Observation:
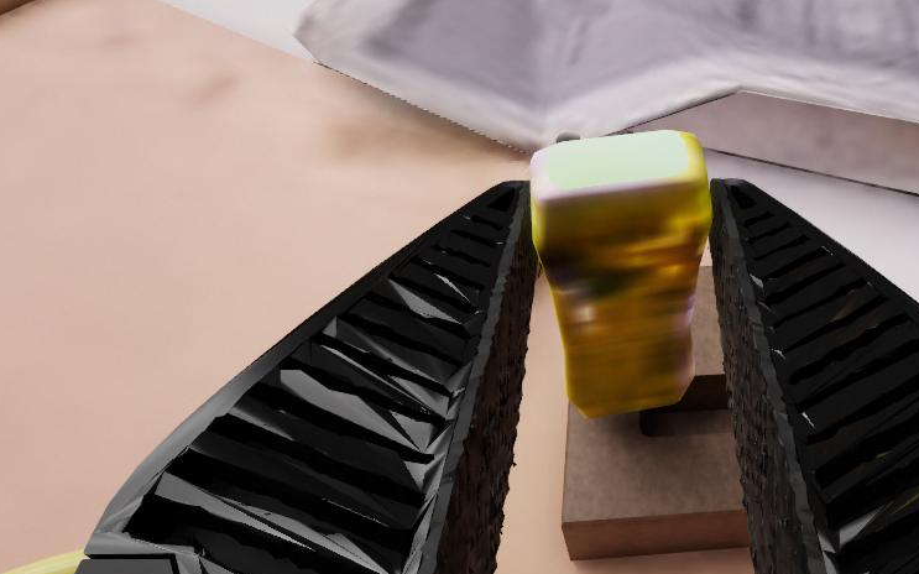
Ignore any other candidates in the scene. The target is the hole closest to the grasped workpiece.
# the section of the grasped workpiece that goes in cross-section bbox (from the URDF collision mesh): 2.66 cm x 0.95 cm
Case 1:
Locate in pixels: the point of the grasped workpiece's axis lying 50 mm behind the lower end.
(626, 309)

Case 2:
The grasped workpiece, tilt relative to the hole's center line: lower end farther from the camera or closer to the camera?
Farther

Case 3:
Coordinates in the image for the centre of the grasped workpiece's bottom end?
(630, 392)

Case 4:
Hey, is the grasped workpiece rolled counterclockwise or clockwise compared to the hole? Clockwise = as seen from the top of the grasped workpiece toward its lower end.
Counterclockwise

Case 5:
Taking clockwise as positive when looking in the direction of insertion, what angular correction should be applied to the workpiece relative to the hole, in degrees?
7°

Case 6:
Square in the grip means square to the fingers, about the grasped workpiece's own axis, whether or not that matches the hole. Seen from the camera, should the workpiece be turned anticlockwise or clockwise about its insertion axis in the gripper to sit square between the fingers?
Clockwise

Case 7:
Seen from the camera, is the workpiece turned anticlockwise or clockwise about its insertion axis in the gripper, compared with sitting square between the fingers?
Anticlockwise

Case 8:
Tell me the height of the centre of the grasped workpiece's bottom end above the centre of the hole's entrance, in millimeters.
8 mm

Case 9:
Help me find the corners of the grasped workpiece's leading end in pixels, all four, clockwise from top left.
(579, 382), (676, 365), (682, 403), (582, 422)

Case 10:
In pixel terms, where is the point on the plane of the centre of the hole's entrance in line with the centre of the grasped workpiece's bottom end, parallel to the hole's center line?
(631, 408)

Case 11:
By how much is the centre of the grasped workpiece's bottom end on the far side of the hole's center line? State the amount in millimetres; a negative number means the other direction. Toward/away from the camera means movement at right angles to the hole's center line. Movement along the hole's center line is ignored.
-1

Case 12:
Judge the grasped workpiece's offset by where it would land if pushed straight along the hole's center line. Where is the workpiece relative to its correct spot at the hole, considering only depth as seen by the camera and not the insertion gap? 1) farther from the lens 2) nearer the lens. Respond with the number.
2

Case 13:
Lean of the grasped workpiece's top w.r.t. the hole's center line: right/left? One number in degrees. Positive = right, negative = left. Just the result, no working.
1

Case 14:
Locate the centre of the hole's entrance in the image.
(705, 403)

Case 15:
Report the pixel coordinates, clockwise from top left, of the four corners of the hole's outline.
(638, 378), (766, 371), (775, 429), (639, 438)

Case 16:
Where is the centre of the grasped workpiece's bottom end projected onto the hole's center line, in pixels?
(707, 388)
